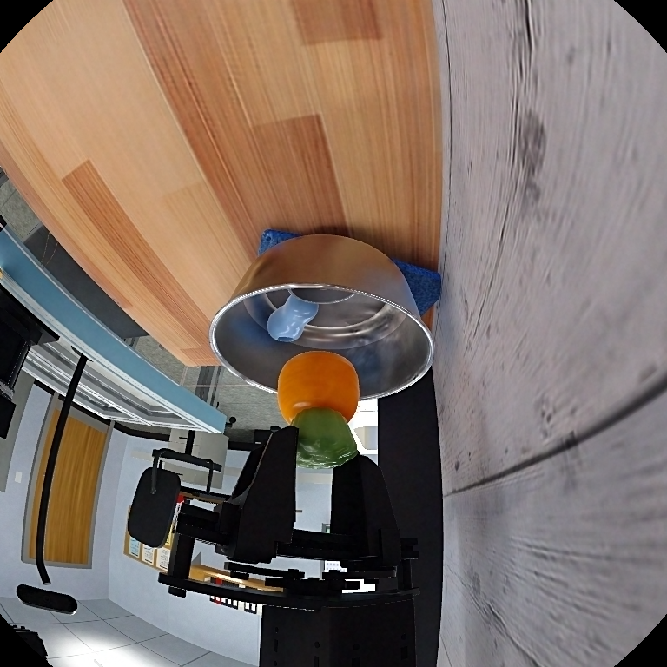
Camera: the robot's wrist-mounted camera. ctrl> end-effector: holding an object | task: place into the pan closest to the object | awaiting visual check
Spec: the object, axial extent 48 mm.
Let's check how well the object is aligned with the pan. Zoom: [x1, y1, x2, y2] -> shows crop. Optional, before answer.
[90, 170, 480, 560]
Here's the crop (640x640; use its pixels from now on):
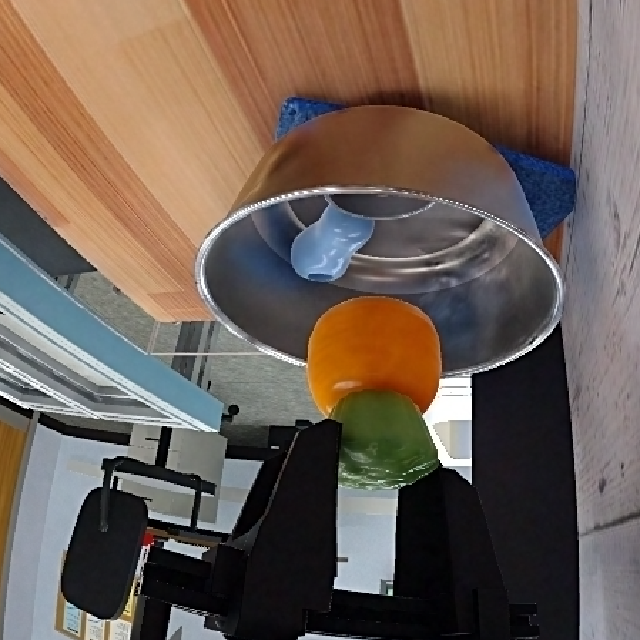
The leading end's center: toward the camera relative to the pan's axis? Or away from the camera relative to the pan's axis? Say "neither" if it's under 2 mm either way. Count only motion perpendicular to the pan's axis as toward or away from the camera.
neither
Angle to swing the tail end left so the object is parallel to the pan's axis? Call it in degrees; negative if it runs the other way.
3
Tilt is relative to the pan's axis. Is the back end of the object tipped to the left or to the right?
right
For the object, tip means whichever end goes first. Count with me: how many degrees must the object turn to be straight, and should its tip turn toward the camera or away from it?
14 degrees, toward the camera.
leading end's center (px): (374, 332)
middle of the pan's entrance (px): (376, 314)
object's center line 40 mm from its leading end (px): (373, 451)
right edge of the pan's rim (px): (547, 324)
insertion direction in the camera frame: [0.04, -0.84, 0.55]
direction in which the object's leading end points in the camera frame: [-0.03, -0.68, 0.73]
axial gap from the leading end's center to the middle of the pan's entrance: 5.9 mm
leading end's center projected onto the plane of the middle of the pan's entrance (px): (375, 315)
